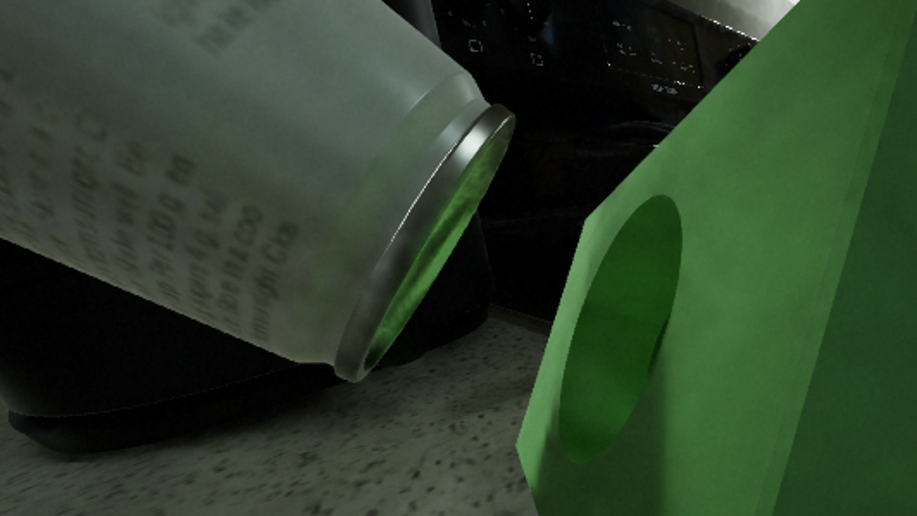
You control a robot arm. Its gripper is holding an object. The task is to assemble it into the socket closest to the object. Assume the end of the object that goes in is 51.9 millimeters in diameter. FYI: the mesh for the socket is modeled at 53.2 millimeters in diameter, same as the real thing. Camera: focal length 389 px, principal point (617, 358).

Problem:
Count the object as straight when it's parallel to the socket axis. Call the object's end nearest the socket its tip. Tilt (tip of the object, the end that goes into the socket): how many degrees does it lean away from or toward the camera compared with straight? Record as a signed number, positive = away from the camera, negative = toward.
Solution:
3°
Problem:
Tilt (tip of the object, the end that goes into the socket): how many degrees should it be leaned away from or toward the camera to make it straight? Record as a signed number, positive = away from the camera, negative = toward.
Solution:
-3°
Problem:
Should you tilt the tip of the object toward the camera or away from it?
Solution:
toward
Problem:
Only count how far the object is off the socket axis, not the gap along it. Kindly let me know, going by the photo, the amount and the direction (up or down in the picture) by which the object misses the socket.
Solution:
Up, 3 mm
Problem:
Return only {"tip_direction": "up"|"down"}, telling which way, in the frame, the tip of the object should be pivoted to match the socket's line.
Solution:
{"tip_direction": "up"}
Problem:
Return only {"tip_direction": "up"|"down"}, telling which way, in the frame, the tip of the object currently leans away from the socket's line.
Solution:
{"tip_direction": "down"}
